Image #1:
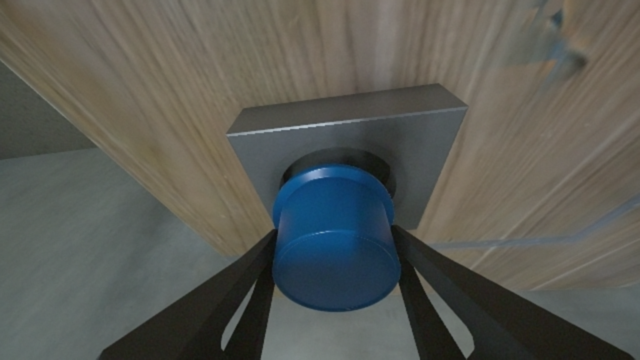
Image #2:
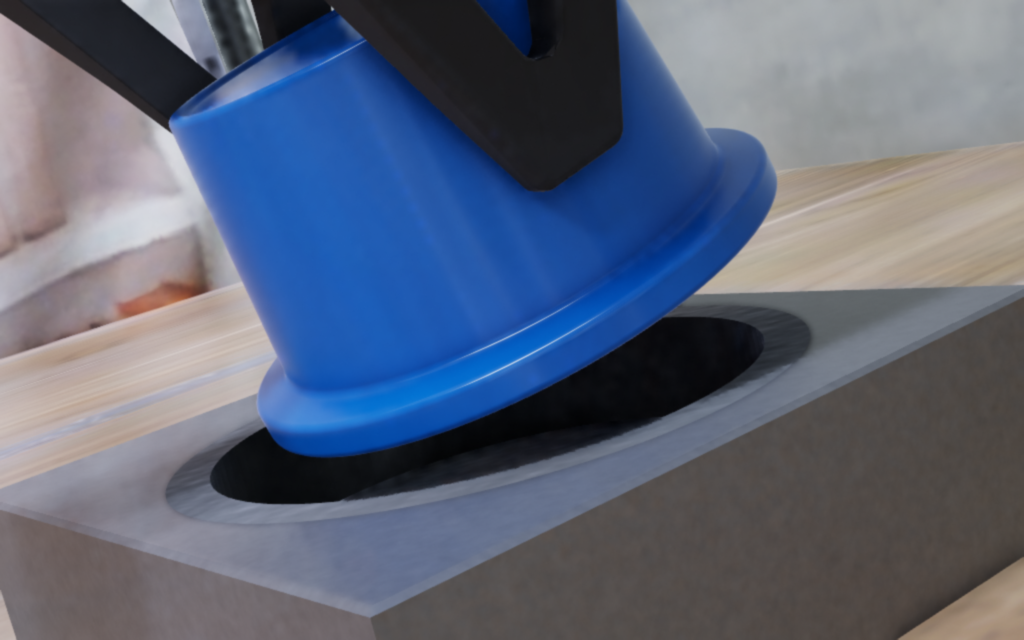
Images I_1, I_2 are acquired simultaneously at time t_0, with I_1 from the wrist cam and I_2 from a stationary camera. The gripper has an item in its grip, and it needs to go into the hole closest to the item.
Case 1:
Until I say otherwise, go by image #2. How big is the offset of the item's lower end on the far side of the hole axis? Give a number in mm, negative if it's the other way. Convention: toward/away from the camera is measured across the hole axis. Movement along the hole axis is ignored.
0.3
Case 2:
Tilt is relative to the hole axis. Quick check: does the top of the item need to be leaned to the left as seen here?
No.
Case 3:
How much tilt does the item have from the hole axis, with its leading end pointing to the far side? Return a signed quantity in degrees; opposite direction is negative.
8
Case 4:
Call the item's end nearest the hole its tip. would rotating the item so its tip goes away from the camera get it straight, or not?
no
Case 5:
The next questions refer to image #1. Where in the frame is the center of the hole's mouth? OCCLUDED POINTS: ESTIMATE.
[336, 194]
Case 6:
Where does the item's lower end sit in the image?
[332, 216]
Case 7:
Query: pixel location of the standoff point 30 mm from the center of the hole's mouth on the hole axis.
[339, 232]
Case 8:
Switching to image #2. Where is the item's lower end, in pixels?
[518, 295]
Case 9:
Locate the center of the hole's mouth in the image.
[486, 399]
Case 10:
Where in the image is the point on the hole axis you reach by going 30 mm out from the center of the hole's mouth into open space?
[435, 201]
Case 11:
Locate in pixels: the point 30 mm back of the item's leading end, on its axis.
[421, 113]
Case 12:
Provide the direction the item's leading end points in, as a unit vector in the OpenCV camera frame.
[0.45, 0.84, 0.30]
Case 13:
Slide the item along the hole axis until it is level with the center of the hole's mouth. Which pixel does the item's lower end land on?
[540, 384]
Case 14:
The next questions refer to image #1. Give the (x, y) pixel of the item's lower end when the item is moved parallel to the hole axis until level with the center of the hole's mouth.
[331, 201]
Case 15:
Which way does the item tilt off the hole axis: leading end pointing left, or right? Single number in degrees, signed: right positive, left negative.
-1
